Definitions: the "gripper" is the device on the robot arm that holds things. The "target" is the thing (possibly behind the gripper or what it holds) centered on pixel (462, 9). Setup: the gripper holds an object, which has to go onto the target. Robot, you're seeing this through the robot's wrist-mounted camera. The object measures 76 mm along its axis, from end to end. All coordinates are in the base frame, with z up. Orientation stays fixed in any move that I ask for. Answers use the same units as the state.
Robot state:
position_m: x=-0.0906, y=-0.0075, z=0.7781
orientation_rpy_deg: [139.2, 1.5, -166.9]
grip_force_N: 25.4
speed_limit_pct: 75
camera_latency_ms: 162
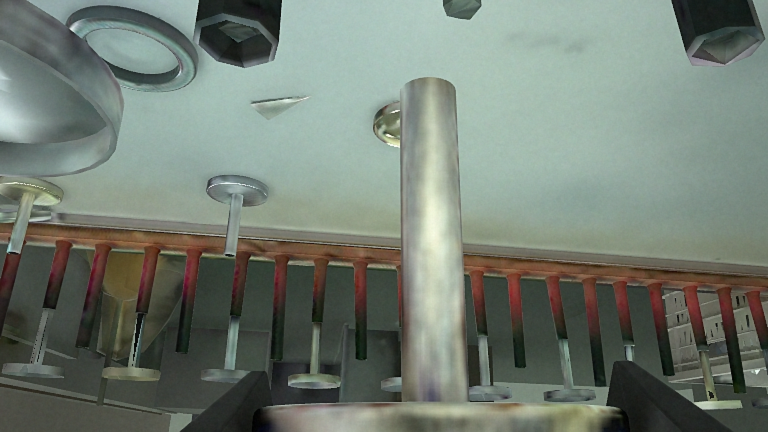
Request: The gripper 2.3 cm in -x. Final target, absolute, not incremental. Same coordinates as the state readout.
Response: x=-0.1136, y=-0.0075, z=0.7781
